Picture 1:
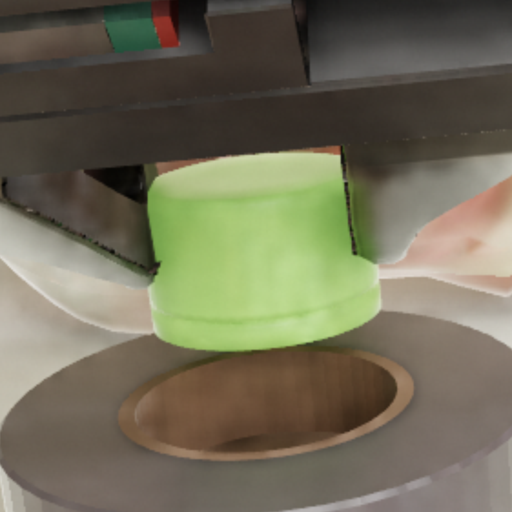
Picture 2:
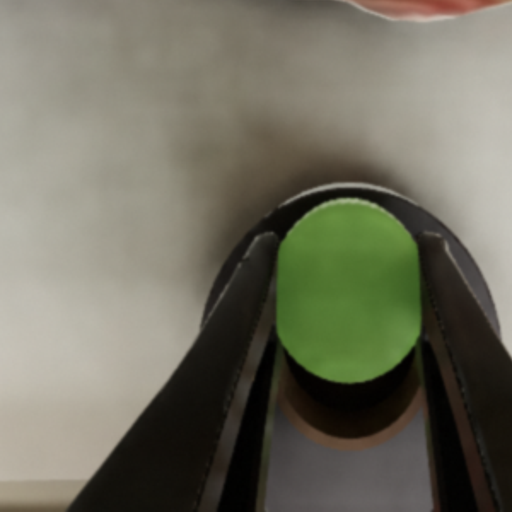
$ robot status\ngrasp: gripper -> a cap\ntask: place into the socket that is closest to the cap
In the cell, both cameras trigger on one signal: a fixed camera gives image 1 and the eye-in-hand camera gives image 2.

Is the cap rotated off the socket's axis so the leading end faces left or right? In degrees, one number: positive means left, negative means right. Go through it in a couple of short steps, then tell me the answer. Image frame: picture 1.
Leading end at [268, 317]
10 mm back along its center line: [259, 243]
If it were straight, that would be at [259, 244]
The difference has a component of 0.0 px right
At about 7.84 px/mm, that's 0.0 / 7.84 = 0.0 mm
Its rear end leans asin(0.0 / 10) = 0° that way
Answer: 0
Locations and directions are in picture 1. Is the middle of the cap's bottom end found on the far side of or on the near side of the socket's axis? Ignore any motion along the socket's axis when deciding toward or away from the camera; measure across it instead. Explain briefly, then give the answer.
Picture 1: leading end at [268, 317], socket at [266, 398]
Picture 2: leading end at [348, 271], socket at [350, 349]
Let g be the gap along the axis, d the offset away from picture 1's camera, and s the offset to the right in picture 1
s ≈ 1.4 mm
In picture 1 it looks 10.3 mm out along the axis: 0.93 g + 0.37 d = 10.3
In picture 2 it looks -13.8 mm out along the axis: 0.31 g - 0.95 d - 0.08 s = -13.8
Solving: g = 4.7 mm, d = 16.0 mm
Answer: far side
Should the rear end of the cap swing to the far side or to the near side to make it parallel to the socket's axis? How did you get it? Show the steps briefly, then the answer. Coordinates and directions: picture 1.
Leading end at [268, 317]
10 mm back along its center line: [259, 243]
If it were straight, that would be at [259, 244]
The difference has a component of 1.0 px to the far side
At about 2.25 px/mm, that's 1.0 / 2.25 = 0.4 mm
Its rear end leans asin(0.4 / 10) = 2° that way, so its leading end points to the near side
Answer: near side
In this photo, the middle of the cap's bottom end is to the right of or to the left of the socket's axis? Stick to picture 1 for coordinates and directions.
right
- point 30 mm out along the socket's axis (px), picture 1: [238, 159]
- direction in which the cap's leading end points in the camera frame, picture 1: [0.10, 0.95, 0.30]
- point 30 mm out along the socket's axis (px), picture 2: [352, 422]
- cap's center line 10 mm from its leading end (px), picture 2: [348, 280]
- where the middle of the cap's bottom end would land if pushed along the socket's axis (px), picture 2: [348, 266]
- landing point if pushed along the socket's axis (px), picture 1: [271, 351]
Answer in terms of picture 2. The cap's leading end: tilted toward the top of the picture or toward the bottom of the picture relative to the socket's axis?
down
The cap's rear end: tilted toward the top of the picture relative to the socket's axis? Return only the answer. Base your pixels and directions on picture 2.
yes
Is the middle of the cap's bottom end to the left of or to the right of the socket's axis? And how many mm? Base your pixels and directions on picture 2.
left, 0.4 mm
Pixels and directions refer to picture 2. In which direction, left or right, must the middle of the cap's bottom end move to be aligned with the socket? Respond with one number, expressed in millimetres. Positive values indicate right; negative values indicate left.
0.4
